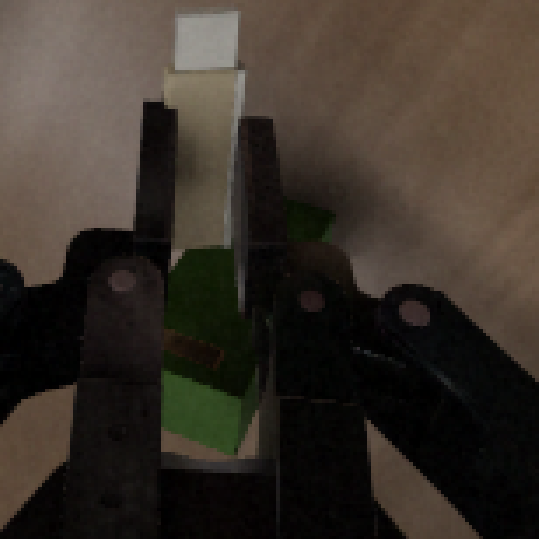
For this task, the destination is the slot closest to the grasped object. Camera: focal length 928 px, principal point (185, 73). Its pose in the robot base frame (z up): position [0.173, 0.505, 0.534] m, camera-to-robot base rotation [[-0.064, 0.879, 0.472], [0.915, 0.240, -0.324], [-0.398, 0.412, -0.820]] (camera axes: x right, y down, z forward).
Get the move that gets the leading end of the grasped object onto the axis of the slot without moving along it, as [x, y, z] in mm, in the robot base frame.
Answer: [0.0, 0.2, 1.3]
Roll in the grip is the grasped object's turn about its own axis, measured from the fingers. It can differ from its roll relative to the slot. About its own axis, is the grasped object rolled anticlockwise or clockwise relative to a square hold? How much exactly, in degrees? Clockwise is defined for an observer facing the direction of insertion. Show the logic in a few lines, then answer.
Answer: Across its leading end, its midline runs from (159, 247) to (229, 240)
Square in the fingers, that would run from (158, 242) to (230, 244)
So it's rolled about 12° anticlockwise
=> 12° anticlockwise
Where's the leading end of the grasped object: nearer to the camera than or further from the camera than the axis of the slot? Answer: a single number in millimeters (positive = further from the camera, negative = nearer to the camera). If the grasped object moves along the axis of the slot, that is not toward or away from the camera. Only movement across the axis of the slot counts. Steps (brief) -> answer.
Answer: Leading end at (194, 243), slot at (184, 346)
Gap along the axis ≈ 28.6 mm
Pushed straight in, it lands at (185, 342)
Its miss has a component of 4.0 px further from the camera
Scale that way ≈ 3.18 px/mm
Offset = 4.0 / 3.18 = 1.3 mm
=> 1.3
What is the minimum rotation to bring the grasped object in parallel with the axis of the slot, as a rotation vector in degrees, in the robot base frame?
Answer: [0, -2, -1]
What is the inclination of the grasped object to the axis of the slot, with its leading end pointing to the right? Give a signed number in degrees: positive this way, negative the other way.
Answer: 1
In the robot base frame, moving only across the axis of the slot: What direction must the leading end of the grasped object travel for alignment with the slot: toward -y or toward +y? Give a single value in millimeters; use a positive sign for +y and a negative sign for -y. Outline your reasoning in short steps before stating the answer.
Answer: Move to the right ≈ -0.3 mm, along [0.00, 0.94, -0.34]
Move further from the camera ≈ -1.3 mm, along [0.00, -0.34, -0.94]
y: -0.3 × 0.94 + -1.3 × -0.34 = 0.2 mm
=> 0.2
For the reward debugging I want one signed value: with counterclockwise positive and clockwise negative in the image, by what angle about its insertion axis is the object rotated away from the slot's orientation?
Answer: 35°
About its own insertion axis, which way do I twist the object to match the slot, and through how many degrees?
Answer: Clockwise, through 35 degrees.
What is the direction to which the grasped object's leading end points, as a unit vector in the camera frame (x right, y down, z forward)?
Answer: [-0.04, 0.87, 0.49]
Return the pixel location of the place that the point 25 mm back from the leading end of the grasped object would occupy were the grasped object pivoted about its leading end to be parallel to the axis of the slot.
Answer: (202, 145)
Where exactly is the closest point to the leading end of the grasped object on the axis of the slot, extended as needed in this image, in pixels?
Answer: (192, 247)
